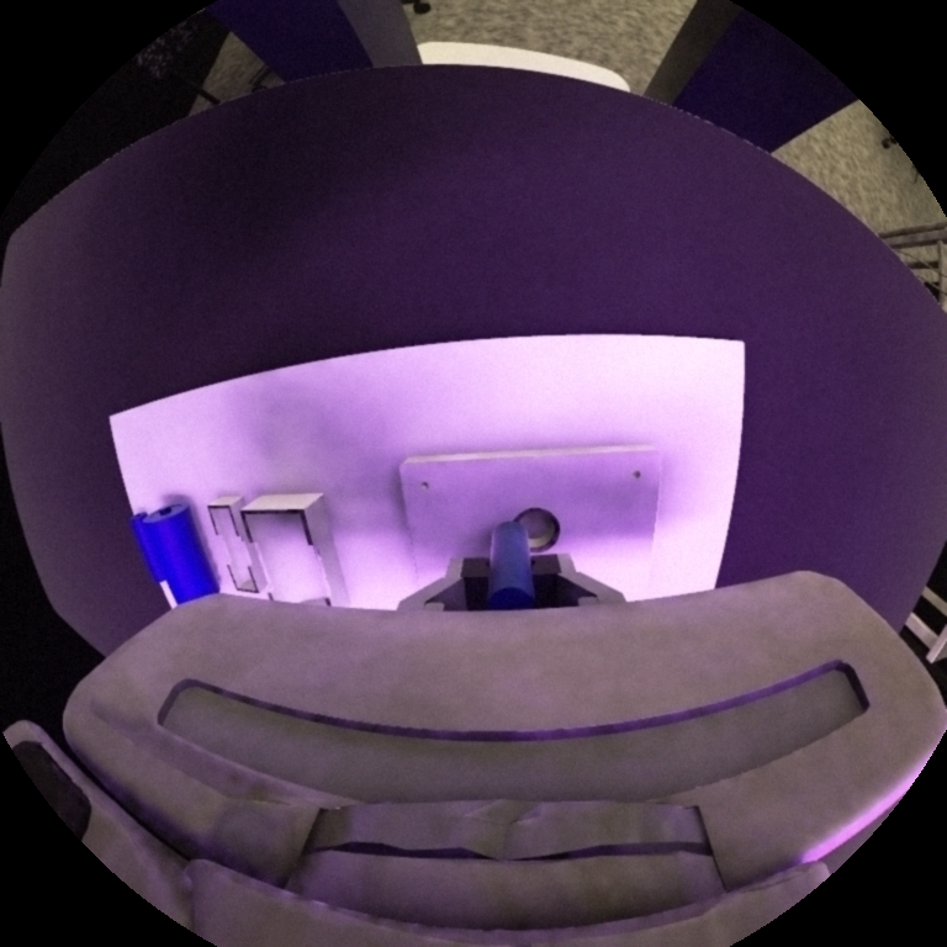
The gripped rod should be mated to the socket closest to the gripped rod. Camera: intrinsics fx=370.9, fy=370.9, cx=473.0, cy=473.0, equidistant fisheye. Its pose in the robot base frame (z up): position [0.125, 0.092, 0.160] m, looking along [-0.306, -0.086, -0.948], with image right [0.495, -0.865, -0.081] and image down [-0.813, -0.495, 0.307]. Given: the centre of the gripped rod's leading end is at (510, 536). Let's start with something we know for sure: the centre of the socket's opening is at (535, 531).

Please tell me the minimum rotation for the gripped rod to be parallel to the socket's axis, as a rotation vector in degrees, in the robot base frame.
[0, 0, 0]
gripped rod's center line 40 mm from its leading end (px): (511, 591)
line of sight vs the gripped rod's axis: 28°
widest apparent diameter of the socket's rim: 40 px
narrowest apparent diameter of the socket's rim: 35 px
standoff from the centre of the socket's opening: 0.5 mm
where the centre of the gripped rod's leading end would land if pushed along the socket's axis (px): (510, 536)
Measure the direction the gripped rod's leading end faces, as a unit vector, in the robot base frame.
[0.00, 0.01, -1.00]
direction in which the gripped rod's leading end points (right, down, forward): [0.08, -0.31, 0.95]
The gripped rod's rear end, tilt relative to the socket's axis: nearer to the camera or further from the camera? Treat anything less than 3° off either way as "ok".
ok
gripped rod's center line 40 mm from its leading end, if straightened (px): (510, 590)
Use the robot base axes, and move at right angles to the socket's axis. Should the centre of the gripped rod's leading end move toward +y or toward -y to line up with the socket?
-y
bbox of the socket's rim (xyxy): [515, 513, 554, 548]
